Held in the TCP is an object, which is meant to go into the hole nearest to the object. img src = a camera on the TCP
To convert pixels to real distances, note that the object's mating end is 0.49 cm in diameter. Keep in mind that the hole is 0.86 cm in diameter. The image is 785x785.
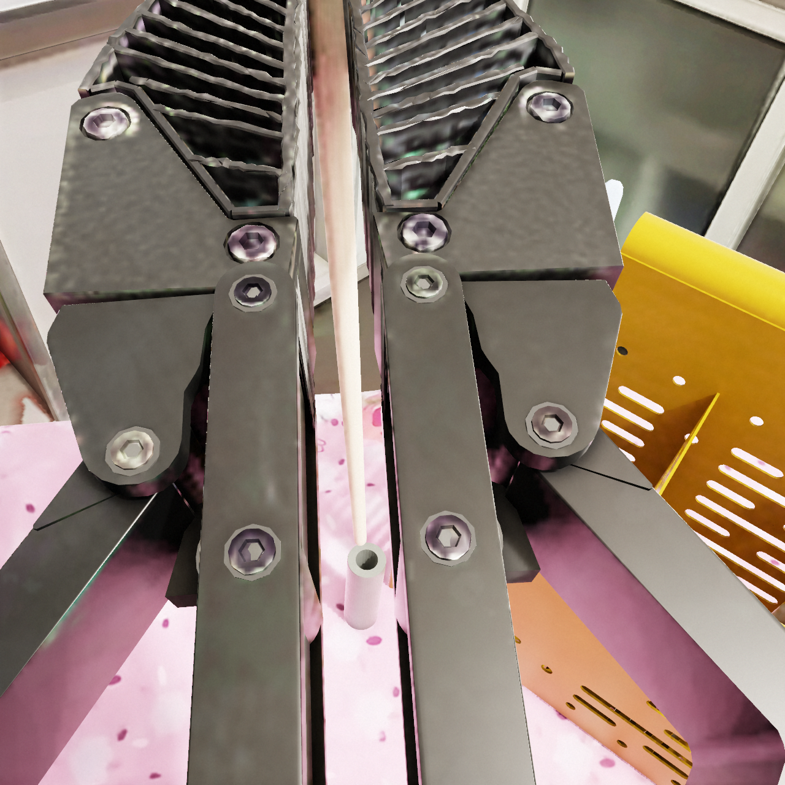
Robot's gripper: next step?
Swing the object's back end 4° right, pivoting on its bottom. Shift the object 3.1 mm right and 2.8 mm farther from the camera. Then push it straight in.

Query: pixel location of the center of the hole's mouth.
(366, 559)

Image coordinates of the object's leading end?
(360, 541)

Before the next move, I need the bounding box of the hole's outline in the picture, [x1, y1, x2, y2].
[355, 549, 378, 570]

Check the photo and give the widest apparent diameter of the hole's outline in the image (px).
23 px

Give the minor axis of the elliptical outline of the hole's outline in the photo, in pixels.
20 px

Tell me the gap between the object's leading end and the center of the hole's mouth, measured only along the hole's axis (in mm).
18.9 mm

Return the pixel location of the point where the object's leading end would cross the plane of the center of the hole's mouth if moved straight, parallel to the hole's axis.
(358, 565)
